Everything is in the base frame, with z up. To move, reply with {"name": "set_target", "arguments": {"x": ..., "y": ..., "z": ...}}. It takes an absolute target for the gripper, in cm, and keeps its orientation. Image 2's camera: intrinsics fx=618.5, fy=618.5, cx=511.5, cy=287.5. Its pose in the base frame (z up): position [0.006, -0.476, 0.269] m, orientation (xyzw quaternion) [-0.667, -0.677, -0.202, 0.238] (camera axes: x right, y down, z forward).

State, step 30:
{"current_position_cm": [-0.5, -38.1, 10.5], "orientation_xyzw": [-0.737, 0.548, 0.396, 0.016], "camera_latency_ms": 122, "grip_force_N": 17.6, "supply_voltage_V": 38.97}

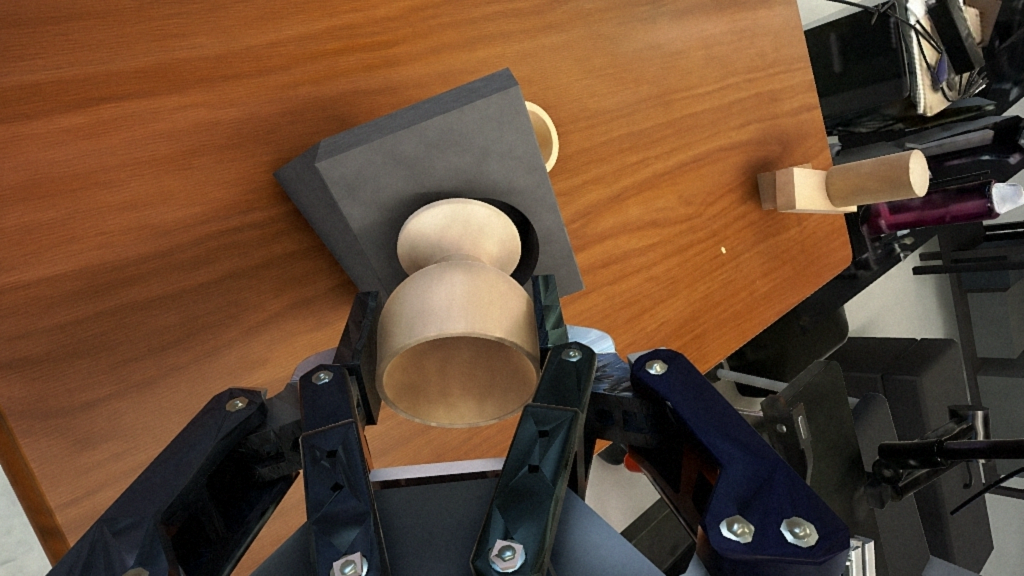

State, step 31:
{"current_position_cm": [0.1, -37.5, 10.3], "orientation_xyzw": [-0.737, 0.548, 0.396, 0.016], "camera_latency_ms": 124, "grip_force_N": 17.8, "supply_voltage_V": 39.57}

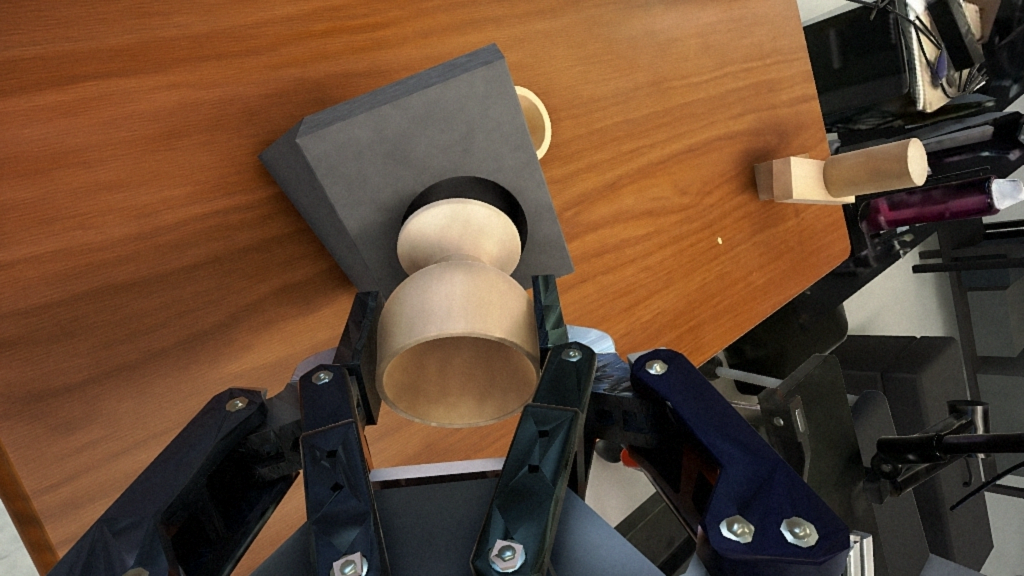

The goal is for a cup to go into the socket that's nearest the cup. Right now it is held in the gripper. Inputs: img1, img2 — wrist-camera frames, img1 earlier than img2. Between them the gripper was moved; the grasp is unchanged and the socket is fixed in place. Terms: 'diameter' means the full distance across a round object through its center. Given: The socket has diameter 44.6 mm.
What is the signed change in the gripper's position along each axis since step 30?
[0.6, 0.6, -0.2]

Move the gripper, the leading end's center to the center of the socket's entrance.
{"name": "set_target", "arguments": {"x": -0.3, "y": -37.0, "z": 9.9}}
